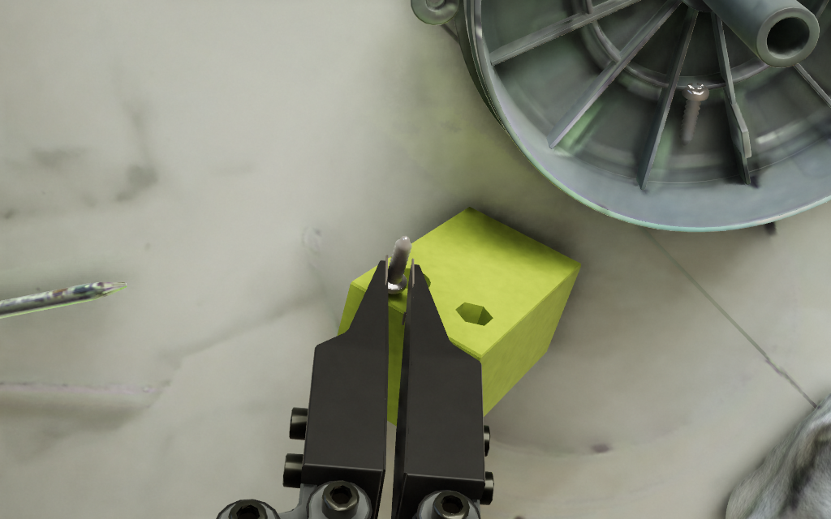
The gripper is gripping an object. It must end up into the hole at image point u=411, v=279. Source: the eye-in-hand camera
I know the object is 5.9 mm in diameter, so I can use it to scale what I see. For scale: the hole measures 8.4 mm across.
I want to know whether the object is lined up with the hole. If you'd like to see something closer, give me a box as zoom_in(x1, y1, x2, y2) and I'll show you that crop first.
zoom_in(310, 160, 470, 320)
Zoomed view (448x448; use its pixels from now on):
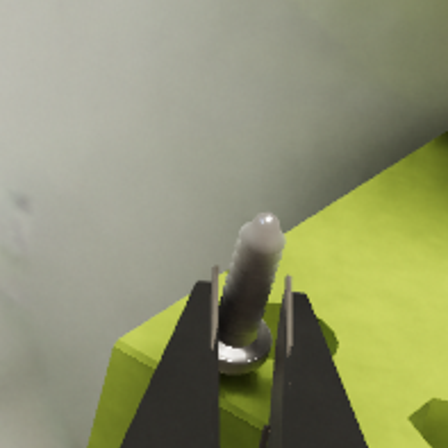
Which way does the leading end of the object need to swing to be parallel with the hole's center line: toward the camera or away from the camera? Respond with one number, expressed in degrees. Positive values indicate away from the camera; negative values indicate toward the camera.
-14
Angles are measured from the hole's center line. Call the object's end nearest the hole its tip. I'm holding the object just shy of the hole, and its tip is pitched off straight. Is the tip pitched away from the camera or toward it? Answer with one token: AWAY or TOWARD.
AWAY
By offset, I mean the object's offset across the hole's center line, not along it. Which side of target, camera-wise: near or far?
Near.
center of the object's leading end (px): (228, 352)
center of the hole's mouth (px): (285, 333)
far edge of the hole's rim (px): (293, 305)
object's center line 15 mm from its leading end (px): (269, 214)
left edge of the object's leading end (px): (189, 341)
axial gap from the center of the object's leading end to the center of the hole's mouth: 1.8 mm
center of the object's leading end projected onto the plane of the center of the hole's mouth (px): (222, 372)
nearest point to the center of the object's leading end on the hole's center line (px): (291, 314)
